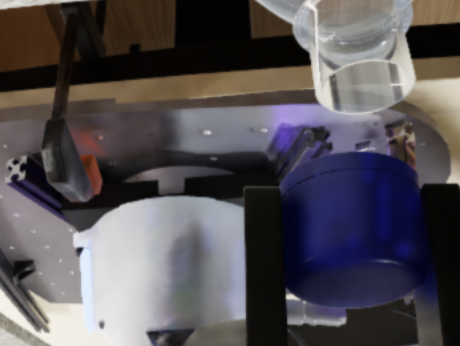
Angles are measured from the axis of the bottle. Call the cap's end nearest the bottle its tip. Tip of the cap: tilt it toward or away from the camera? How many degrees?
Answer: Toward, 7°

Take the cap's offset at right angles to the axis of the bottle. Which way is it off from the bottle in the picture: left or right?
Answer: Left

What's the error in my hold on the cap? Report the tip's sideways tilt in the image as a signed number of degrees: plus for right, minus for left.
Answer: 3°

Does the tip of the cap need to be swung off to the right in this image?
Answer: No.

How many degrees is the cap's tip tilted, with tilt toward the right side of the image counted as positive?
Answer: 3°

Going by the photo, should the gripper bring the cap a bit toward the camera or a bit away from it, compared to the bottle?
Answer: A bit away from the camera, 8 mm.

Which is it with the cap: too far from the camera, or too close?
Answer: Too close to the camera, 8 mm.
